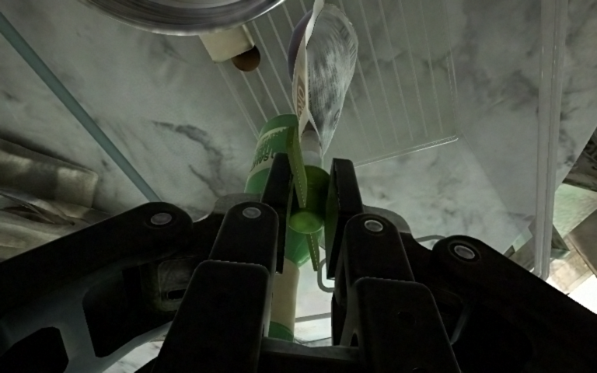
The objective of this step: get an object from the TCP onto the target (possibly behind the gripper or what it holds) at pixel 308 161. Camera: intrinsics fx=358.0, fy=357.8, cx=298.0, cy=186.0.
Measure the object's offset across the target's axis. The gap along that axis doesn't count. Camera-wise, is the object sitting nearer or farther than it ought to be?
farther
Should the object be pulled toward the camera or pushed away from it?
pulled
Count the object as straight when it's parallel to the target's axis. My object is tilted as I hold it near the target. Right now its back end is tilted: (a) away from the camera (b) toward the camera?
a
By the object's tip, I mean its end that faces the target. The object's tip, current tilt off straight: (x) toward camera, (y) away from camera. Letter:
x
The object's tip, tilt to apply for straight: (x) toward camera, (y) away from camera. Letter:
y
